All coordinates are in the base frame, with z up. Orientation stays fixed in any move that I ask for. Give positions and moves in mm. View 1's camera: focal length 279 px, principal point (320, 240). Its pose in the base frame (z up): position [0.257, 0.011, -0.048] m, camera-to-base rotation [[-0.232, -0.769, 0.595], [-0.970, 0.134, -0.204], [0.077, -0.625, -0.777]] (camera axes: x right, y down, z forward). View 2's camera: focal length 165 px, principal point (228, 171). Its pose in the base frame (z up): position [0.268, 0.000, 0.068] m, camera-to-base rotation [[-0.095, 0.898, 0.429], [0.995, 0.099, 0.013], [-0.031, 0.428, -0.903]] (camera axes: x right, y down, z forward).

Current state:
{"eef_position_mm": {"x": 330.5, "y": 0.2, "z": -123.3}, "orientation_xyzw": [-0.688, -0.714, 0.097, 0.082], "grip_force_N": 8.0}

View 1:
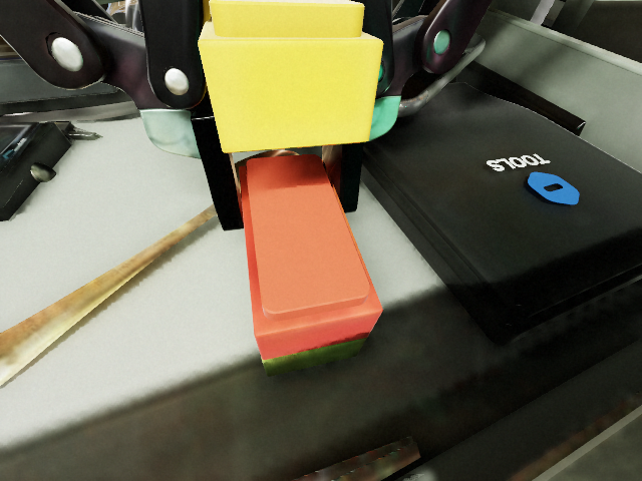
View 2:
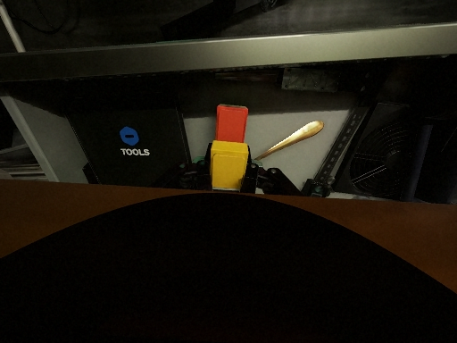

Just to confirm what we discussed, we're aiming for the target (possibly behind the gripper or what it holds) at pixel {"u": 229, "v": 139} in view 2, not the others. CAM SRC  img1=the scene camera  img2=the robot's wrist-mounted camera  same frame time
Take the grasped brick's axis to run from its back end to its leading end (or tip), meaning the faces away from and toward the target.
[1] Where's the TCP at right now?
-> {"x": 330.5, "y": 0.2, "z": -123.3}

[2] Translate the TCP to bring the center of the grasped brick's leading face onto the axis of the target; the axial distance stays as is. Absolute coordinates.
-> {"x": 303.2, "y": -0.7, "z": -123.3}
